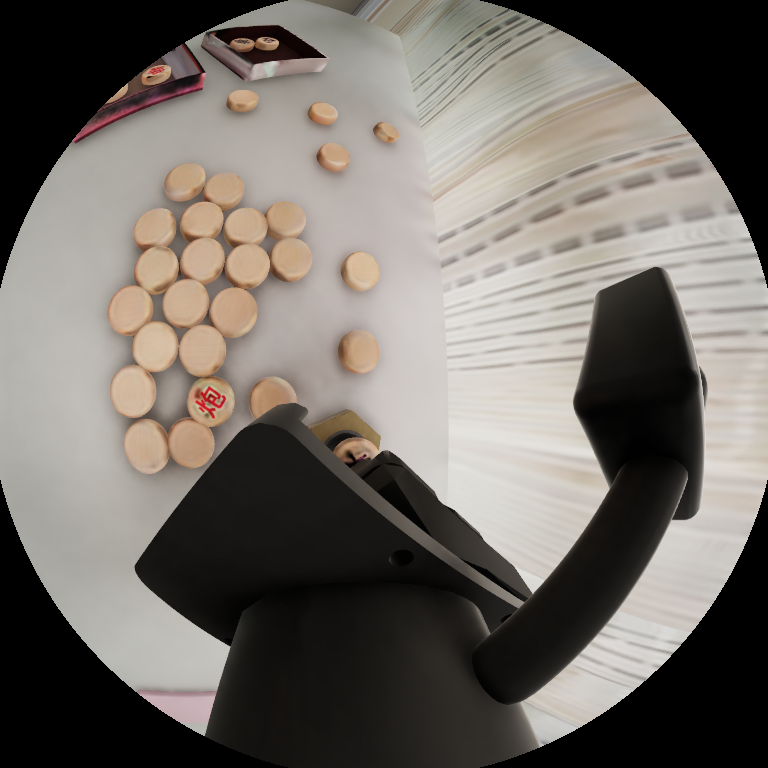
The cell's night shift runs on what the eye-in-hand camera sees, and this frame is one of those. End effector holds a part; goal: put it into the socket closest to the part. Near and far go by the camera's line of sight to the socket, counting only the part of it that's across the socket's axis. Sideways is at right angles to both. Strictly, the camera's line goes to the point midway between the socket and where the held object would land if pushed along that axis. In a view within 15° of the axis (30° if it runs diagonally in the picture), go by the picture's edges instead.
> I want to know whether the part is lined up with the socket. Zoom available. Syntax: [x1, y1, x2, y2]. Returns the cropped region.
[310, 400, 410, 500]
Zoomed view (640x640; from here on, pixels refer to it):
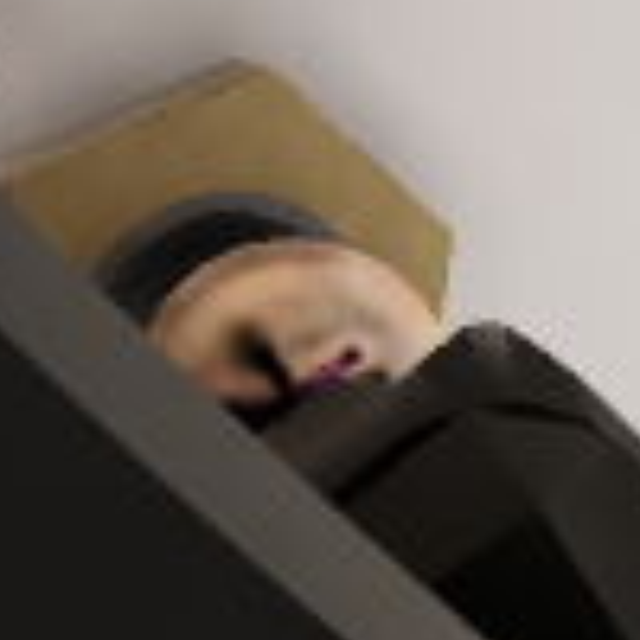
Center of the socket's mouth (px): [226, 354]
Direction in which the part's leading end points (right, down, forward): [-0.29, 0.03, 0.96]
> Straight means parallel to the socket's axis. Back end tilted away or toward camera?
toward
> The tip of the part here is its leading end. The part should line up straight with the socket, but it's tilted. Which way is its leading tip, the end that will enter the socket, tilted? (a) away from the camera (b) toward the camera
a
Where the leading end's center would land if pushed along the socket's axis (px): [228, 352]
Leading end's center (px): [284, 379]
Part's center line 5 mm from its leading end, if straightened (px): [311, 391]
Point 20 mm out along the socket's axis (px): [329, 403]
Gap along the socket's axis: 1.1 cm
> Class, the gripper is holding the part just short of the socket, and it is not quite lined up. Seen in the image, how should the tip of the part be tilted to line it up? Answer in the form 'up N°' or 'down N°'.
down 8°
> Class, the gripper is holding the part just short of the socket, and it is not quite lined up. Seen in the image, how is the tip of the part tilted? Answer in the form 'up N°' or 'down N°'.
up 8°
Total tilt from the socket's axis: 17°
